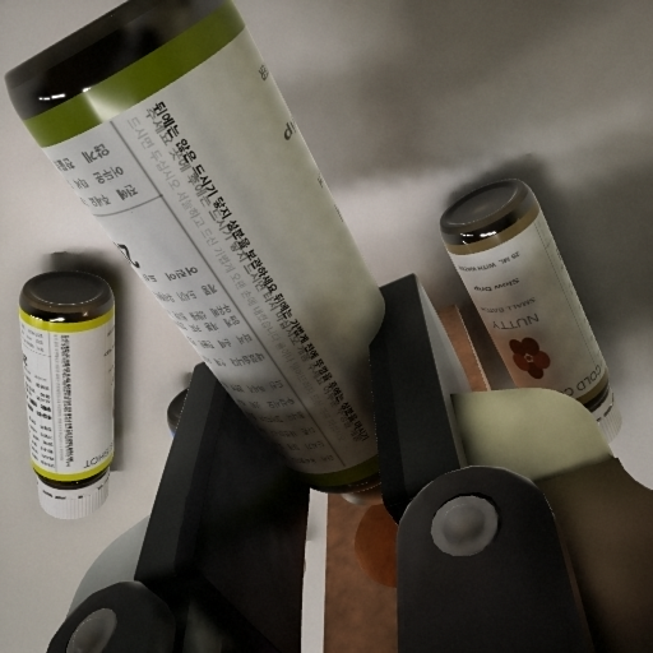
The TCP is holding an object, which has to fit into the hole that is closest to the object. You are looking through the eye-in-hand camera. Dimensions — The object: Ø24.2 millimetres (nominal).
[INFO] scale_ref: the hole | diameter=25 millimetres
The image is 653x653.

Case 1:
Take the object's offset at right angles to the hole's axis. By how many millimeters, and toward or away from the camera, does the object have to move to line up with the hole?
7.6 mm away from the camera.
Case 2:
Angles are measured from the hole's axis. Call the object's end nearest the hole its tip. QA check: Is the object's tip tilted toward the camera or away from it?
The tip is tilted 7° away from the camera.
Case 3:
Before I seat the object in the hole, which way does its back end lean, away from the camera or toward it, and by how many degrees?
Toward the camera, by 7 degrees.
